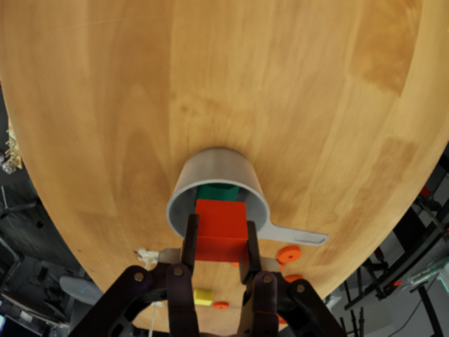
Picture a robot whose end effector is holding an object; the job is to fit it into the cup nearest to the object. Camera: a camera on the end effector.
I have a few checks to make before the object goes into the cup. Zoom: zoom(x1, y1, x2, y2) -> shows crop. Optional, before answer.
zoom(120, 70, 310, 260)
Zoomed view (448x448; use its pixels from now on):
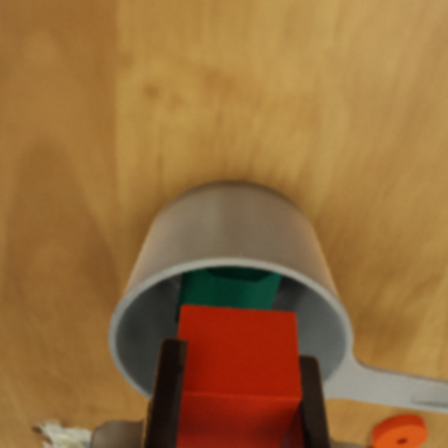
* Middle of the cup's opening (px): (230, 355)
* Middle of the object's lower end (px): (234, 339)
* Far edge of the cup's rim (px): (230, 418)
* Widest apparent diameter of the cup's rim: 229 px
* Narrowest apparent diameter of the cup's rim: 151 px
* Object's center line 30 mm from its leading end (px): (233, 419)
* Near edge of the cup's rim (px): (230, 266)
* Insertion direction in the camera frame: [-0.01, -0.58, 0.81]
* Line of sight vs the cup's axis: 49 deg
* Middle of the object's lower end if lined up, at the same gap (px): (230, 379)
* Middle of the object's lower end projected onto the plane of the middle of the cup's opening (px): (234, 314)
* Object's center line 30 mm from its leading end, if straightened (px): (234, 420)
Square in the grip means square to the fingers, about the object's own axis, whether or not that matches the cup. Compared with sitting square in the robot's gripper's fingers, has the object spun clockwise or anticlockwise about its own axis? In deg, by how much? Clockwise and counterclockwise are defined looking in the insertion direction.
Anticlockwise, 5 deg
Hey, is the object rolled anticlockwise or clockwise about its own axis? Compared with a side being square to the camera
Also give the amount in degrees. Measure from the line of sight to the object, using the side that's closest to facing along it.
Clockwise, 4 deg
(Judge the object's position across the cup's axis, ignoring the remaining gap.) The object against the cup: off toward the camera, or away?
toward the camera
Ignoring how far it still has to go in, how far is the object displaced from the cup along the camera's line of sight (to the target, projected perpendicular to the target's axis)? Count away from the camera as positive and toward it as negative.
-20.2 mm
